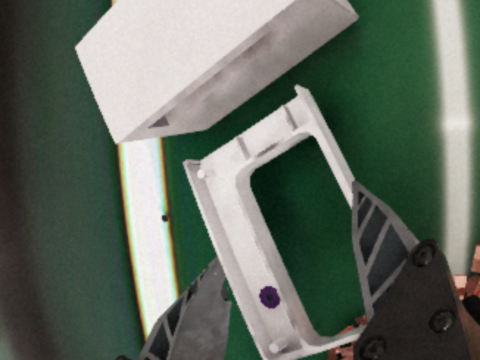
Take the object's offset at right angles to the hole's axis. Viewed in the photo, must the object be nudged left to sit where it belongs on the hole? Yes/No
Yes

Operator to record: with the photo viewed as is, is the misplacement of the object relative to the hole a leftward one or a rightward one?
Rightward

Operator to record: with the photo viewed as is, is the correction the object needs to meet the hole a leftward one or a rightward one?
Leftward

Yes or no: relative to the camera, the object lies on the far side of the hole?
Yes

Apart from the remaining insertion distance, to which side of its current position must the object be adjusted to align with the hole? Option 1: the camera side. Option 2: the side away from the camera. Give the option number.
1

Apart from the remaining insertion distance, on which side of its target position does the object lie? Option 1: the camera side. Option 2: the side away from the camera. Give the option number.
2

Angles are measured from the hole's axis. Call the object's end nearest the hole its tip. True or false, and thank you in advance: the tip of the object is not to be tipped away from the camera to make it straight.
True

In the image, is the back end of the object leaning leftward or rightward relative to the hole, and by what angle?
Leftward, 6°
